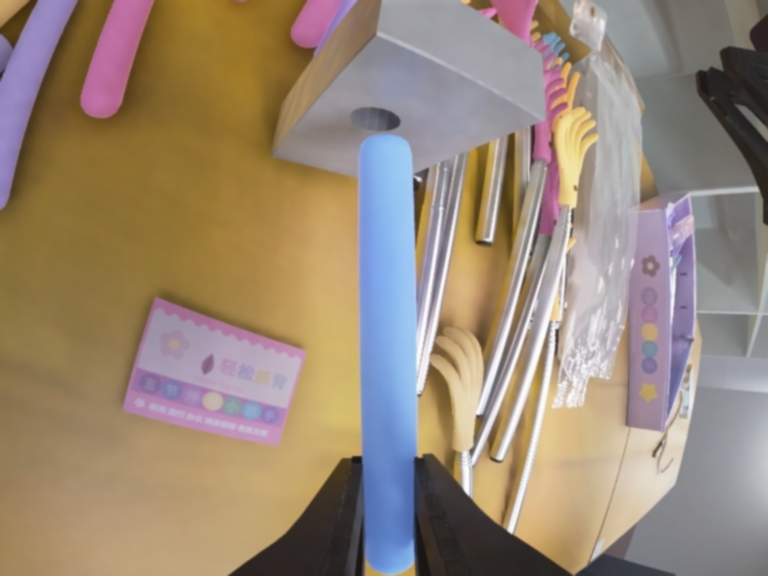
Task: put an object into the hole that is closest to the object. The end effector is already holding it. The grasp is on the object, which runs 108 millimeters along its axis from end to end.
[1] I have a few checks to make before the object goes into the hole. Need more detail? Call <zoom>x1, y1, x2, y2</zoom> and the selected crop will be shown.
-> <zoom>240, 20, 580, 360</zoom>
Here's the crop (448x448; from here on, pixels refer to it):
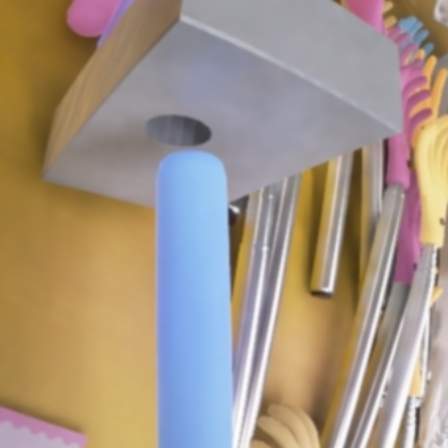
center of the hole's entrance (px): [177, 131]
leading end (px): [190, 162]
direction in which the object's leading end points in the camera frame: [-0.01, -1.00, 0.07]
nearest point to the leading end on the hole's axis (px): [172, 169]
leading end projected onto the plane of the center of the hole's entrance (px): [195, 122]

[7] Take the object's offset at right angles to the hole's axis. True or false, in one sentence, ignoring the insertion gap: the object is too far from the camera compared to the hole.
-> False, it is not too far from the camera.

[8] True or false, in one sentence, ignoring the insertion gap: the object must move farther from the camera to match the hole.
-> True, it must move farther from the camera.

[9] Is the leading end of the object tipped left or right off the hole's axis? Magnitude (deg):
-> left, 7.0°

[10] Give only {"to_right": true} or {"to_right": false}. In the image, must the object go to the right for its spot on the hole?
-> {"to_right": false}

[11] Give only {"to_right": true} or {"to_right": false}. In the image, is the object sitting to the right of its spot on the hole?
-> {"to_right": true}
